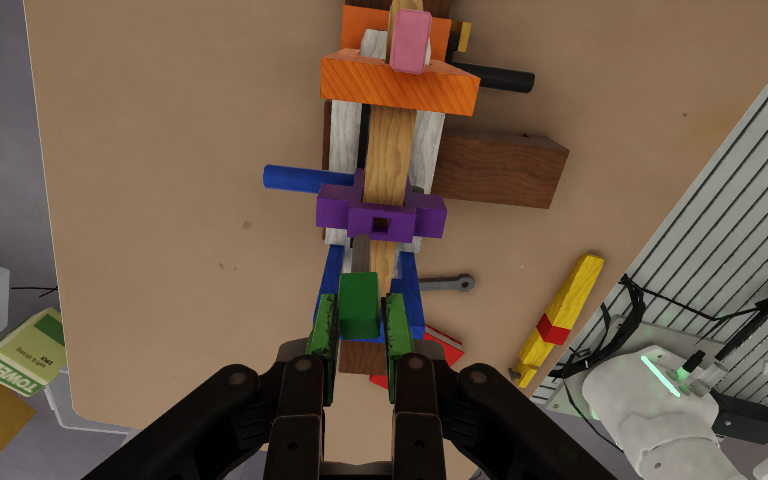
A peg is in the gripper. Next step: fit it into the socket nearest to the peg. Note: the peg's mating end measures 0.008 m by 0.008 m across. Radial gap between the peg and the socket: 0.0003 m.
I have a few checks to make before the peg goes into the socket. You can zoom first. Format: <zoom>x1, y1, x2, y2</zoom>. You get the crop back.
<zoom>320, 180, 430, 290</zoom>
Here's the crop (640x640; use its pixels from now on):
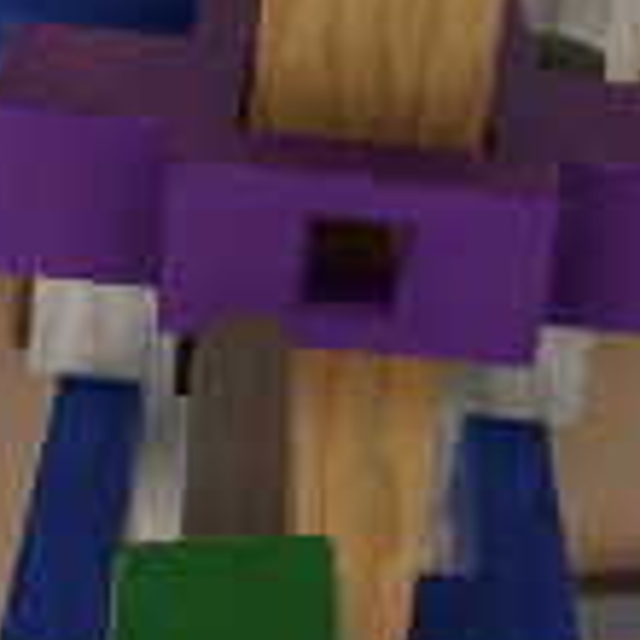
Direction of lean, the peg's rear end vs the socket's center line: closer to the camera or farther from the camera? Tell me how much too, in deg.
Farther, 15 deg
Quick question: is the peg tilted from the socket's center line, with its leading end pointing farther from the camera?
No
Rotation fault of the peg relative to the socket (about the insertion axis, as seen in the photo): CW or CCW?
CCW
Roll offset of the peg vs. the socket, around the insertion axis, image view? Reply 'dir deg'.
ccw 10
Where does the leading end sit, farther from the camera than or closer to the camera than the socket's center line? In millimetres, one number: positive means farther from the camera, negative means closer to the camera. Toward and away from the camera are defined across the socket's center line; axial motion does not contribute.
-3
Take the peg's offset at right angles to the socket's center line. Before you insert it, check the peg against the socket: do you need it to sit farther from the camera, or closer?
Farther
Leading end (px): (248, 335)
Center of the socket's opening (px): (356, 267)
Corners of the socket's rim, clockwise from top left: (310, 217), (412, 227), (400, 316), (300, 307)
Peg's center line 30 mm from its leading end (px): (236, 615)
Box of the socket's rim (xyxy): [300, 217, 412, 316]
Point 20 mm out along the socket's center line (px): (356, 374)
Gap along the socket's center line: 19 mm
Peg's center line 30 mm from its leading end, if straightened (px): (231, 535)
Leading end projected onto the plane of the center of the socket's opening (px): (256, 237)
